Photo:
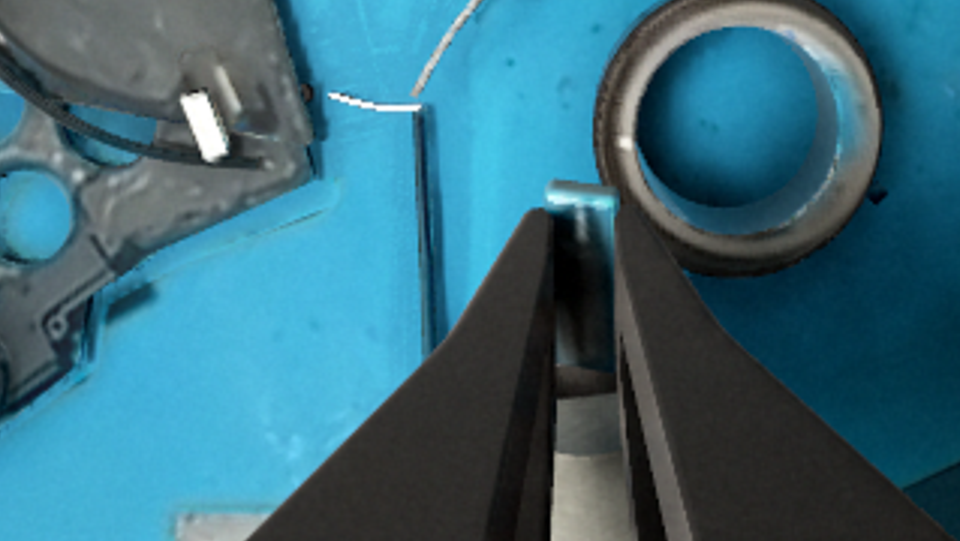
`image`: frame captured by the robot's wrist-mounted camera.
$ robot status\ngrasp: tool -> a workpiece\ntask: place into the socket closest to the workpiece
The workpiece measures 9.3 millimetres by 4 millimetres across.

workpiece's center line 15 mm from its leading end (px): (583, 277)
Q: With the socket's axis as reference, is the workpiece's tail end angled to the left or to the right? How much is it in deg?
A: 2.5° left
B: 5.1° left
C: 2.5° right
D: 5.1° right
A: D
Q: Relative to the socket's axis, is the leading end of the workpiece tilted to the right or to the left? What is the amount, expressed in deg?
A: 5.1° left
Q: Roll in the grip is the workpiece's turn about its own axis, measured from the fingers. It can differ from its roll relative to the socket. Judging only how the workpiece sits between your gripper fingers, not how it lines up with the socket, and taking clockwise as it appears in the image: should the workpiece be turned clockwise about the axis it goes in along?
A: No
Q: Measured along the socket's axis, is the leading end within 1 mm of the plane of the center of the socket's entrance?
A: no
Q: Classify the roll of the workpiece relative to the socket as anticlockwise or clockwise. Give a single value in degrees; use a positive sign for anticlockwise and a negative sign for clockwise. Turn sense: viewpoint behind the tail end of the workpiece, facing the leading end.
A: -16.8
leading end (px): (586, 360)
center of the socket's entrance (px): (591, 378)
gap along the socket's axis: 5 mm
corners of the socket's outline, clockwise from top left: (551, 366), (629, 357), (633, 390), (551, 400)
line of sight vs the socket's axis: 44.2°
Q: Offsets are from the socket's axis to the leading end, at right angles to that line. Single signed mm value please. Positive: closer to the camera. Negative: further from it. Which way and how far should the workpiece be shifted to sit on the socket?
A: -2
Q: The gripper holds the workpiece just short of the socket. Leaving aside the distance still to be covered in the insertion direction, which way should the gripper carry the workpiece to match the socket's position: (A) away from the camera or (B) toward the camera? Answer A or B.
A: A
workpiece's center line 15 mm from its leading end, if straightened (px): (572, 272)
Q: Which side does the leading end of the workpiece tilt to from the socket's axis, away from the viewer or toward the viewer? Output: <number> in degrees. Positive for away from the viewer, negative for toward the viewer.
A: 4.0
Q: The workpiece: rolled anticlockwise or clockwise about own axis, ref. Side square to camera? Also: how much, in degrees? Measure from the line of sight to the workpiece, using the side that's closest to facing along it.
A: 15.6° clockwise
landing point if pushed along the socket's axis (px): (590, 389)
